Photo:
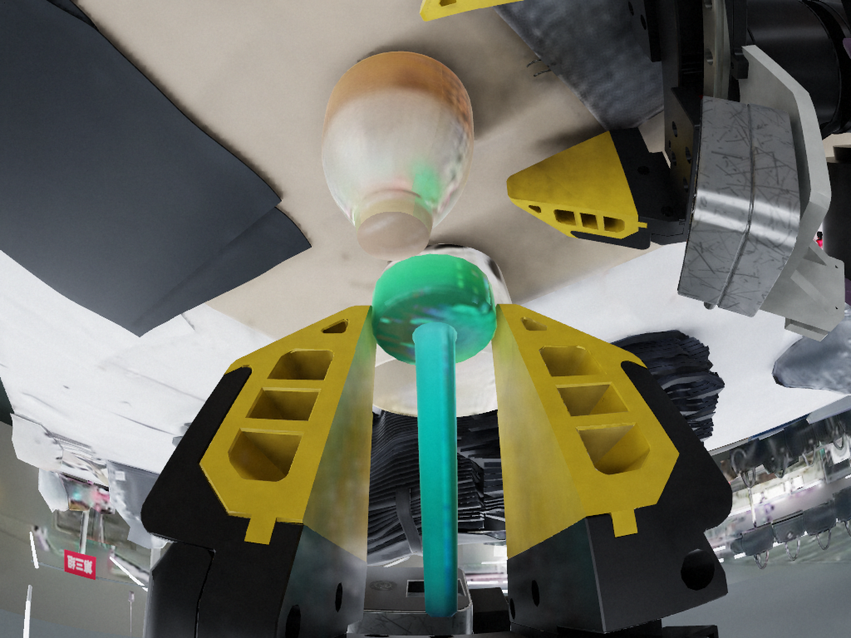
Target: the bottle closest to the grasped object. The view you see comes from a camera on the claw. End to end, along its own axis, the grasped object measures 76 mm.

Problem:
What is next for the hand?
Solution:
Tilt the grasped object's back end 9 deg farther from the camera, pivoting on its leading end. Move the grasped object 12 mm left and 10 mm farther from the camera. Then push it straight on.
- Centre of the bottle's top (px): (393, 237)
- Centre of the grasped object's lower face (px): (432, 297)
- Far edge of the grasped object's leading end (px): (430, 335)
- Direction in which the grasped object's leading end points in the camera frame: [-0.02, -0.76, 0.65]
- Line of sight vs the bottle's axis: 47 deg
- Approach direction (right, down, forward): [-0.02, -0.85, 0.53]
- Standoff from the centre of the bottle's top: 31 mm
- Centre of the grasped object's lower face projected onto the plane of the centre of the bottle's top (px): (429, 216)
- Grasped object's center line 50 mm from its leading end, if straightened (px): (439, 491)
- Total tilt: 9 deg
